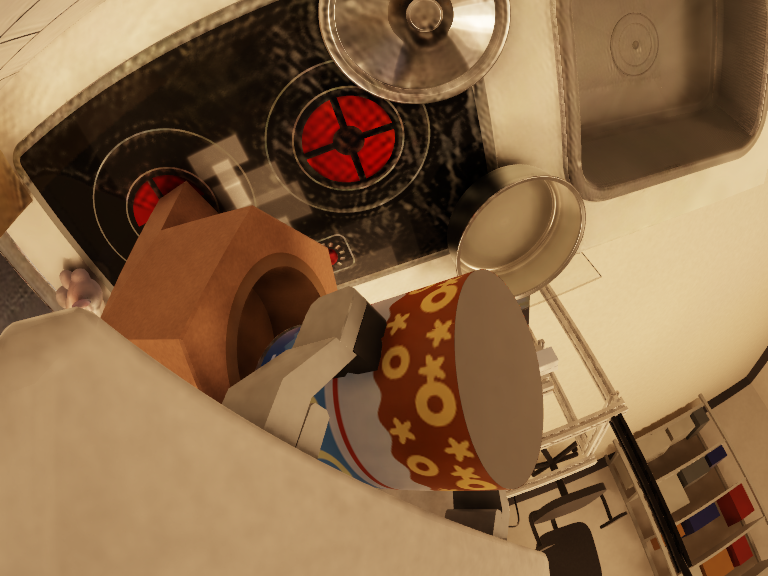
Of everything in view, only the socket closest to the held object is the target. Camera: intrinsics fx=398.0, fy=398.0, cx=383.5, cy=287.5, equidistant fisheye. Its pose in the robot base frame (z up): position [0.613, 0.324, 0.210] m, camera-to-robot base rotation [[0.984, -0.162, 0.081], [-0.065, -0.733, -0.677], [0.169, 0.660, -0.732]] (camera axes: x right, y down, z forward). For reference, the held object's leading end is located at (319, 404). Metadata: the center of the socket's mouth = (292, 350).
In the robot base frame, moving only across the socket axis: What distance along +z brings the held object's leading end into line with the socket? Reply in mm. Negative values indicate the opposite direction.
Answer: -17.0
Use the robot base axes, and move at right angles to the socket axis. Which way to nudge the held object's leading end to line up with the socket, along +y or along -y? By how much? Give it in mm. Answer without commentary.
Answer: +y, 13.1 mm
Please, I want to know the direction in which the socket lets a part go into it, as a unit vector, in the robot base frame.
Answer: [-0.91, -0.23, -0.35]
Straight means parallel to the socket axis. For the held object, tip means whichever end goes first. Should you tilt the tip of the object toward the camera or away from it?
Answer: toward
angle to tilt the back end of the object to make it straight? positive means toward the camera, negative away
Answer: -18°
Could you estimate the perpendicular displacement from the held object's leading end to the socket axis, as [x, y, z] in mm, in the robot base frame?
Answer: [3.2, 13.1, -17.0]
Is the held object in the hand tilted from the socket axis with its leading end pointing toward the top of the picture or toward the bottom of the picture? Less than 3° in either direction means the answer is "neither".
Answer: down
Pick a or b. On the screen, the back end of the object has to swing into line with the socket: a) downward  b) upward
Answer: a
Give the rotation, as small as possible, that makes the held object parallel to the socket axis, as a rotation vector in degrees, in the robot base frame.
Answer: [6, 4, -18]
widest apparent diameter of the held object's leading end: 161 px
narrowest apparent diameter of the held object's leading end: 122 px
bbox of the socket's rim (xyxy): [236, 266, 332, 435]
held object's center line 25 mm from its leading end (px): (365, 399)
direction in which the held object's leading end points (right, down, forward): [-0.77, 0.27, 0.57]
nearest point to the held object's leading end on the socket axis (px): (318, 350)
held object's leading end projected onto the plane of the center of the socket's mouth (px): (293, 402)
